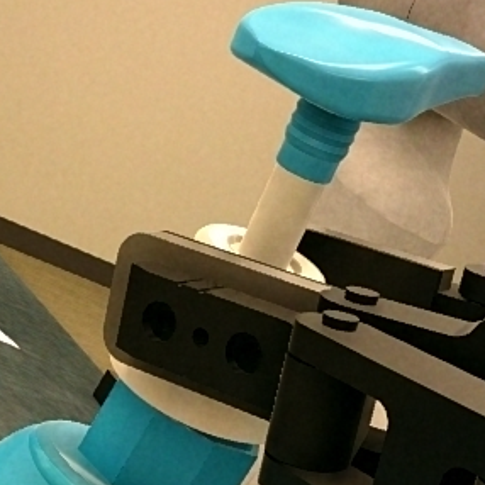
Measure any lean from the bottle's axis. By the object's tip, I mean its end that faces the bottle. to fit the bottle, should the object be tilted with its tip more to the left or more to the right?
left

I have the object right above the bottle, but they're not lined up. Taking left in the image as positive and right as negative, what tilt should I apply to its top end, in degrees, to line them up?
-6°

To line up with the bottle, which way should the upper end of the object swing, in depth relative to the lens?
Away from the lens

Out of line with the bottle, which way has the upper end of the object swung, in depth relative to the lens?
Toward the lens

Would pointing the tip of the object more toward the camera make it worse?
No
